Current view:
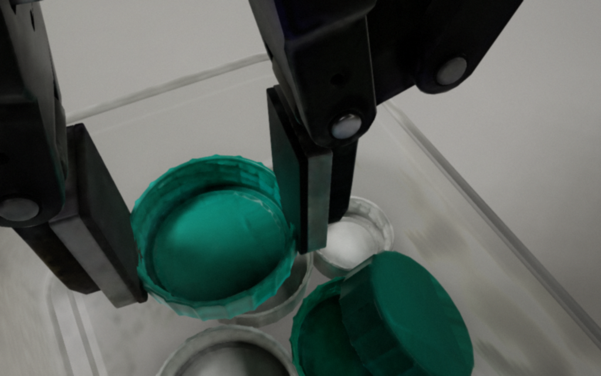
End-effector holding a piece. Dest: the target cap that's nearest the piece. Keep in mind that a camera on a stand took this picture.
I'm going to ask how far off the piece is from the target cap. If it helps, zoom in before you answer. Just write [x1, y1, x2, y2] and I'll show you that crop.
[50, 76, 350, 376]
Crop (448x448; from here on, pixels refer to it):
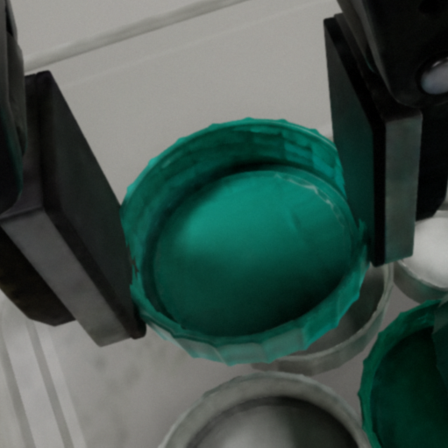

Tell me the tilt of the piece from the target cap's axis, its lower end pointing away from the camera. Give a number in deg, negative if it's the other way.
-2

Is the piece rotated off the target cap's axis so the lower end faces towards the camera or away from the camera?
towards

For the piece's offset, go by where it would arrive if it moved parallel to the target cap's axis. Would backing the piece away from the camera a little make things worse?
No

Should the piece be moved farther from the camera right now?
Yes

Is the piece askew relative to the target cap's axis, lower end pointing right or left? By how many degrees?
right, 3°

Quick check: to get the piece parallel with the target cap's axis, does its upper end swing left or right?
right
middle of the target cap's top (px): (297, 265)
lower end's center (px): (254, 254)
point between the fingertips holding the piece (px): (252, 245)
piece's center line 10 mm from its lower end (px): (245, 224)
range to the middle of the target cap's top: 14.0 cm
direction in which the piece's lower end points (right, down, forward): [0.00, 0.58, 0.81]
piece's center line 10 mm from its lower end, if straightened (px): (248, 225)
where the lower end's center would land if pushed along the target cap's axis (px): (263, 303)
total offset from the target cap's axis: 10 mm
